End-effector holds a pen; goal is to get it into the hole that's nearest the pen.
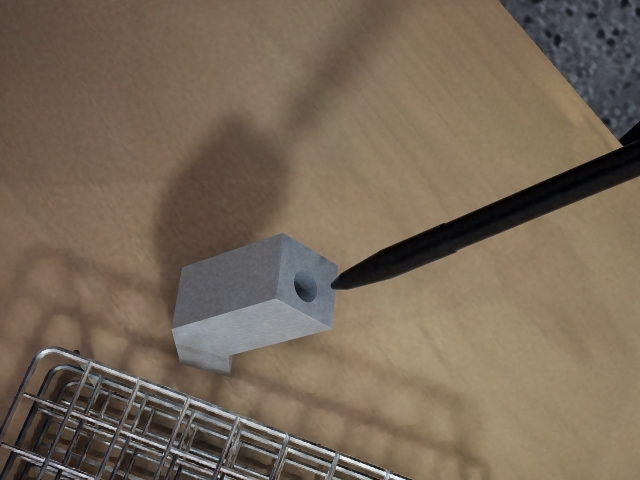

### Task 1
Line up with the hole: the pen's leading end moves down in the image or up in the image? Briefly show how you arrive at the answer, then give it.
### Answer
Leading end at (332, 286), hole at (305, 285)
Gap along the axis ≈ 9.7 mm
Pushed straight in, it lands at (306, 293)
Its miss has a component of 8.1 px down in the image
Scale that way ≈ 3.53 px/mm
Offset = 8.1 / 3.53 = 2.3 mm
=> up
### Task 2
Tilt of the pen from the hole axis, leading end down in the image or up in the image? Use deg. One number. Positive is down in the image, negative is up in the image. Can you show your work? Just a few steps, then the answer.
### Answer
Leading end at (332, 286)
50 mm back along its center line: (478, 226)
If it were straight, that would be at (482, 242)
The difference has a component of 17.5 px up in the image
At about 4.01 px/mm, that's 17.5 / 4.01 = 4.4 mm
Its tail end leans asin(4.4 / 50) = 5° that way, so its leading end points down in the image
=> 5
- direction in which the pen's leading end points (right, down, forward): [-0.72, 0.33, 0.61]
